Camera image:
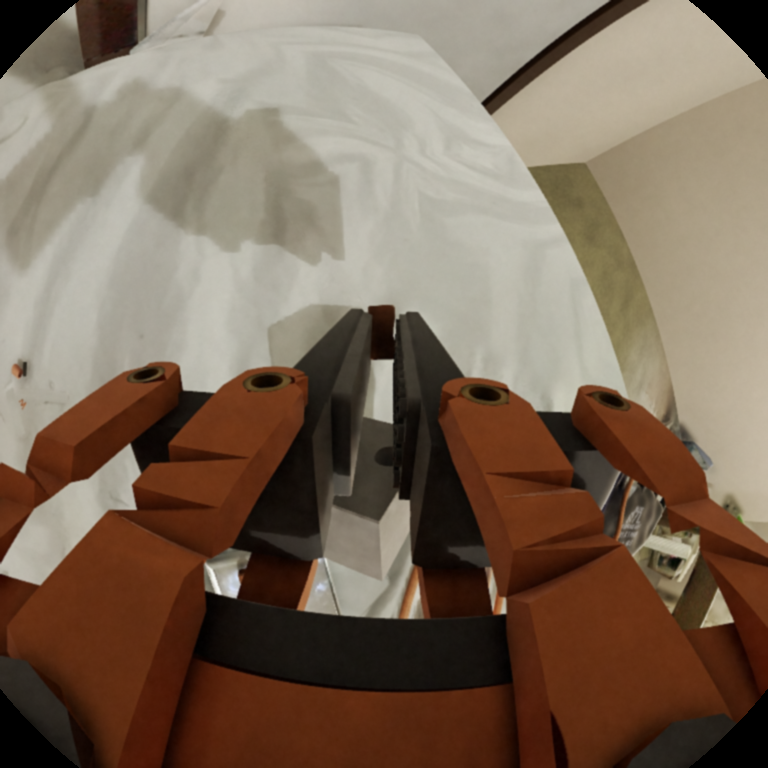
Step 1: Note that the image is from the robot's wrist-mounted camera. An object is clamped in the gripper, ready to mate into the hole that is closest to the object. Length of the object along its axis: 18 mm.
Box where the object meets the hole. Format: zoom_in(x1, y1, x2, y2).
zoom_in(290, 260, 570, 540)
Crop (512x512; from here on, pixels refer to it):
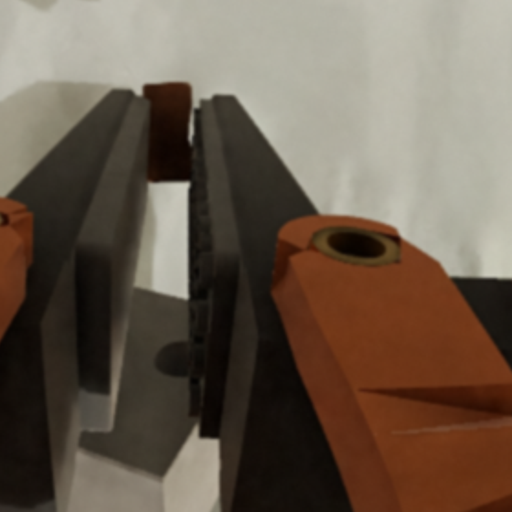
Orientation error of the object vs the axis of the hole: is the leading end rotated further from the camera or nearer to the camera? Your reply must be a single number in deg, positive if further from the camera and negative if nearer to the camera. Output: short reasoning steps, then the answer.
If it were straight, the object would be seen about 66° from end-on
It's seen about 82° from end-on
Its tail end leans 82 - 66 = 16° further from the camera, so its leading end points nearer to the camera
Answer: -16
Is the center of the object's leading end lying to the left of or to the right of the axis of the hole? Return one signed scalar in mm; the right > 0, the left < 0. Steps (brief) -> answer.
Leading end at x=170, y=182, hole at x=184, y=358
Gap along the axis ≈ 32.3 mm
Pushed straight in, it lands at x=174, y=330
Its miss has a component of 9.4 px to the left
Scale that way ≈ 5.11 px/mm
Offset = 9.4 / 5.11 = 1.8 mm
Answer: -1.8
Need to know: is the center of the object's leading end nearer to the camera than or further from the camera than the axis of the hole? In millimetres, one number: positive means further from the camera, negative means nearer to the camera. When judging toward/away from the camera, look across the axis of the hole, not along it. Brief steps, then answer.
Leading end at x=170, y=182, hole at x=184, y=358
Gap along the axis ≈ 32.3 mm
Pushed straight in, it lands at x=174, y=330
Its miss has a component of 28.8 px further from the camera
Scale that way ≈ 3.16 px/mm
Offset = 28.8 / 3.16 = 9.1 mm
Answer: +9.1
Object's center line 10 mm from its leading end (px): x=168, y=126
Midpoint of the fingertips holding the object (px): x=169, y=154
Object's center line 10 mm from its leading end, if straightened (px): x=169, y=129
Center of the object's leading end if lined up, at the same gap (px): x=181, y=205
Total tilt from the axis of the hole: 15°
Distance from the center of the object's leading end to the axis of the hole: 9.3 mm
